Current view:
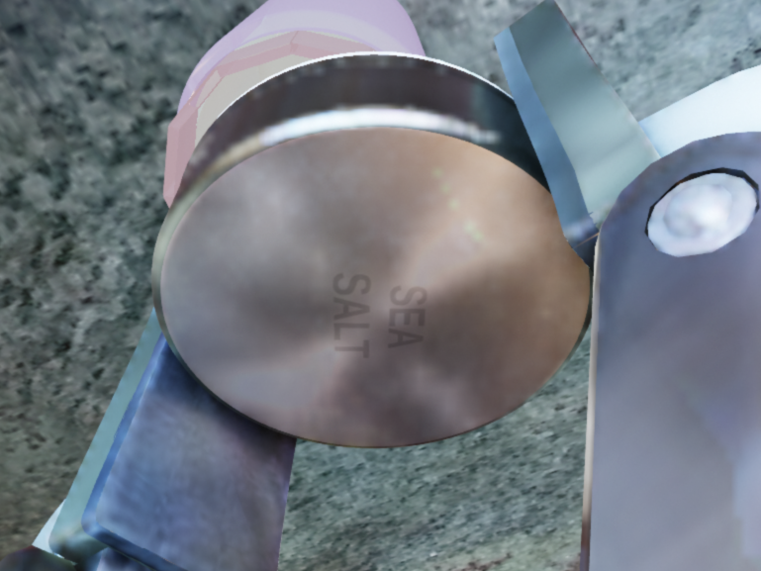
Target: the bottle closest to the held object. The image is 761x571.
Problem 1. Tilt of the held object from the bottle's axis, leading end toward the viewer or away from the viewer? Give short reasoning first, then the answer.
Leading end at (379, 234)
10 mm back along its center line: (379, 291)
If it were straight, that would be at (380, 276)
The difference has a component of 15.6 px away from the viewer
At about 8.4 px/mm, that's 15.6 / 8.4 = 1.9 mm
Its rear end leans asin(1.9 / 10) = 11° that way, so its leading end points toward the viewer
Final answer: Toward

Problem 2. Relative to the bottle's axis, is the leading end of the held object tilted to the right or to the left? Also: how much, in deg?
1° left
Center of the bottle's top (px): (306, 187)
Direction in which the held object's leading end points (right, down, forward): [-0.05, -0.59, 0.80]
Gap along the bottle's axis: 15.4 mm
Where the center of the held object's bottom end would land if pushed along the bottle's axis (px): (378, 186)
